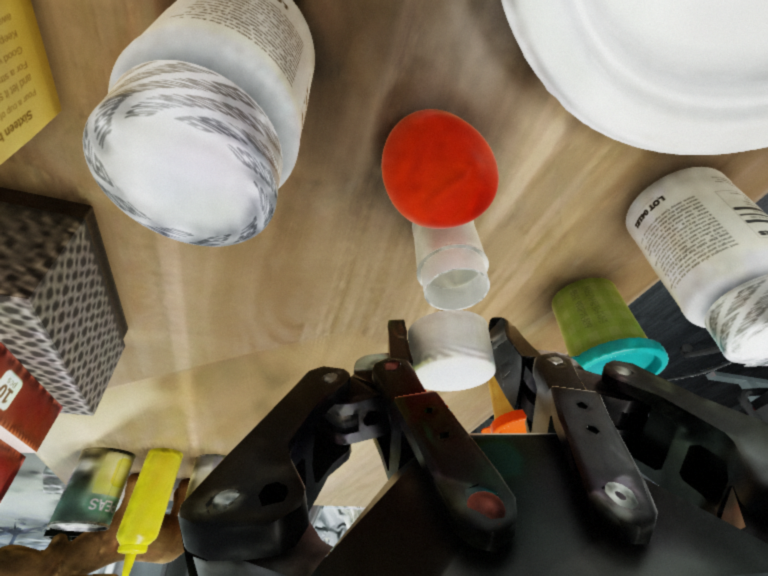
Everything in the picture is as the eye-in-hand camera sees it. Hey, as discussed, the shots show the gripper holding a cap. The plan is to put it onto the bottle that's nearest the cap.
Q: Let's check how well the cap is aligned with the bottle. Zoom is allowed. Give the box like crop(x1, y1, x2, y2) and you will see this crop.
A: crop(370, 260, 550, 440)
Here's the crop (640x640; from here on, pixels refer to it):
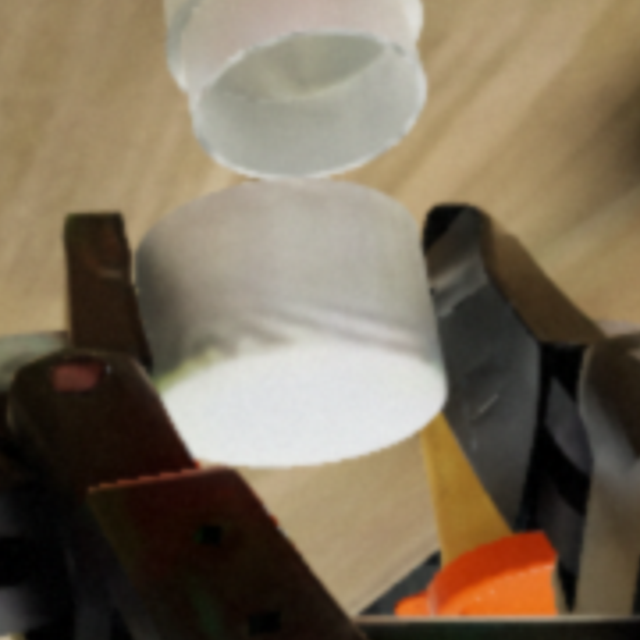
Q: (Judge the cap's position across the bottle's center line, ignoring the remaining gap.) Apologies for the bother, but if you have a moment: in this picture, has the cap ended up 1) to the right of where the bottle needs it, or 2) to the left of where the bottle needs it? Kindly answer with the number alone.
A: 2
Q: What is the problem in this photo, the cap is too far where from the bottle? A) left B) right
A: A
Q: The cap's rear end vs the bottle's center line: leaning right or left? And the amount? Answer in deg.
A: 1° left
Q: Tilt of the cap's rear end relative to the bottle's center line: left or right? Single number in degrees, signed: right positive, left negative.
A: -1
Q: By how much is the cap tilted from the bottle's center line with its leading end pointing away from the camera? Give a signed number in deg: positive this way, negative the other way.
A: -5
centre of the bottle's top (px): (308, 110)
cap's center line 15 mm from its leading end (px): (292, 373)
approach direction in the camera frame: [-0.03, -0.76, 0.65]
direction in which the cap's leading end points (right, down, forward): [-0.03, -0.81, 0.59]
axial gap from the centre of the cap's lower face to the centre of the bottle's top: 21 mm
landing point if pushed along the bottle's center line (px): (251, 113)
